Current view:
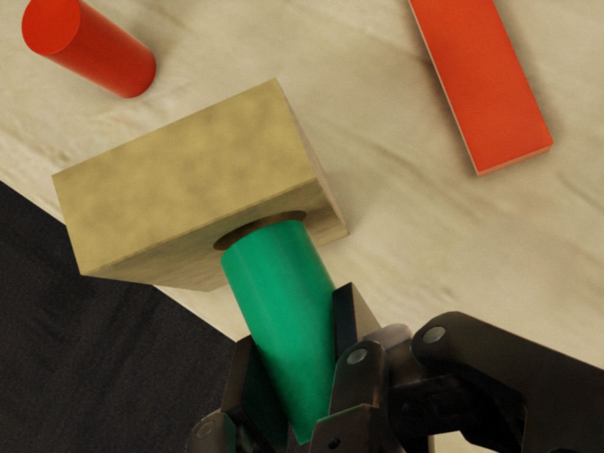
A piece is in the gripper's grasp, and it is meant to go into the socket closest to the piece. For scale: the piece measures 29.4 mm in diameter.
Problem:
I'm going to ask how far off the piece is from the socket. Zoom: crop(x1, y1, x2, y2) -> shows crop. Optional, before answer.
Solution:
crop(120, 160, 400, 440)
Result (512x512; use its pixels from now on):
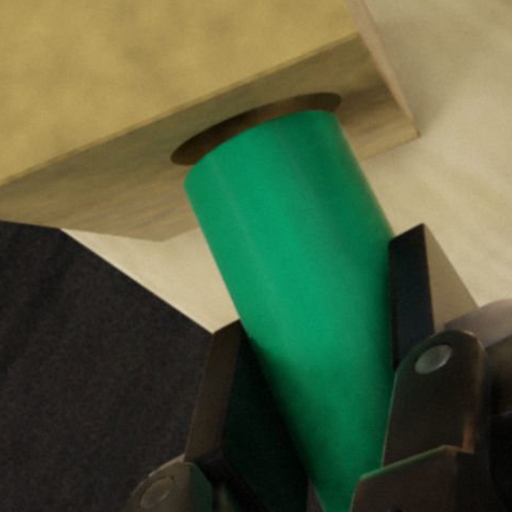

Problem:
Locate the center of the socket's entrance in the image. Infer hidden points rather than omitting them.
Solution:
(257, 130)

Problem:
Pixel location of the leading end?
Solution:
(261, 153)

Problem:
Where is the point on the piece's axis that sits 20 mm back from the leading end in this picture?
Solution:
(308, 255)

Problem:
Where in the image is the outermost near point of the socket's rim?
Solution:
(249, 109)

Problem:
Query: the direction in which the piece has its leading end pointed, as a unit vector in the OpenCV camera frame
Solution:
[-0.42, -0.85, 0.32]

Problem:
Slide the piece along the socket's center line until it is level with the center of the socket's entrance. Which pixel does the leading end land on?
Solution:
(253, 131)

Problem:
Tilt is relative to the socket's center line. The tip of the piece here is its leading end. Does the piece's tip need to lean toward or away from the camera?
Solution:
It needs to lean toward the camera.

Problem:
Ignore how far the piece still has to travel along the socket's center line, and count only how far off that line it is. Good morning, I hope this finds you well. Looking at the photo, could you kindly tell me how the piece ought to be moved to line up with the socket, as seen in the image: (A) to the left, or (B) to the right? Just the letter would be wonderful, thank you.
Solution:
B

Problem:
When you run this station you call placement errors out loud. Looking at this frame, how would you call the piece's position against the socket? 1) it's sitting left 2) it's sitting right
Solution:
1

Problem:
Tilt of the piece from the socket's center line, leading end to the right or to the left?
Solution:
left

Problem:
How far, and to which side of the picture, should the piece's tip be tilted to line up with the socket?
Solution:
5° to the right

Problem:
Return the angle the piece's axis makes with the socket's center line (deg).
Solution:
8
